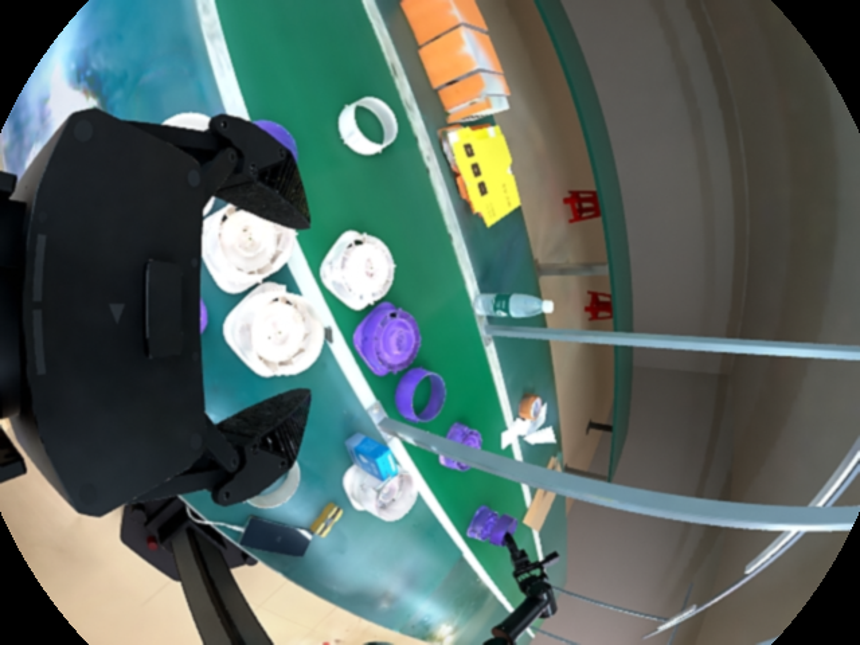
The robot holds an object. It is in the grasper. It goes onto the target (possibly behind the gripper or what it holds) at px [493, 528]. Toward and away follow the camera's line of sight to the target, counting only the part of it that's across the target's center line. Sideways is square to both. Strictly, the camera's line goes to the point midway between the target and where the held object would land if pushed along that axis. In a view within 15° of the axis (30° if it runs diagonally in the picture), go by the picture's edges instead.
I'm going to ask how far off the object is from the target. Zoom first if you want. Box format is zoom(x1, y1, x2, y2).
zoom(420, 440, 560, 580)
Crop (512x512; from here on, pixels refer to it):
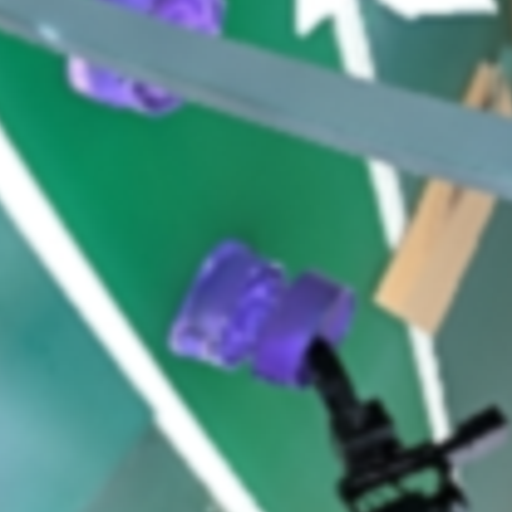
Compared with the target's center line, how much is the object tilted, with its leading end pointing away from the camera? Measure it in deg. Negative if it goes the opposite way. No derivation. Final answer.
-4
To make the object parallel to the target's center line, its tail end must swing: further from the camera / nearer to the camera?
Nearer
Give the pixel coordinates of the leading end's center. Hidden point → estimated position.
x=285, y=322
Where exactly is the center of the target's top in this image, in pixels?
x=267, y=322
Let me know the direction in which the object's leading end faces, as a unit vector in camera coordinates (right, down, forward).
[-0.76, -0.11, 0.64]
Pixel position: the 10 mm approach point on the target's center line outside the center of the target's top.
x=275, y=326
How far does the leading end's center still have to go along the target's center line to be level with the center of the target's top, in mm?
Hard to tell at this size: probably 0 to 75 mm. A closer look would help.
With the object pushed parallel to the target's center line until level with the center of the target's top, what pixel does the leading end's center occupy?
x=271, y=316
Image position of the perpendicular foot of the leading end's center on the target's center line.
x=281, y=328
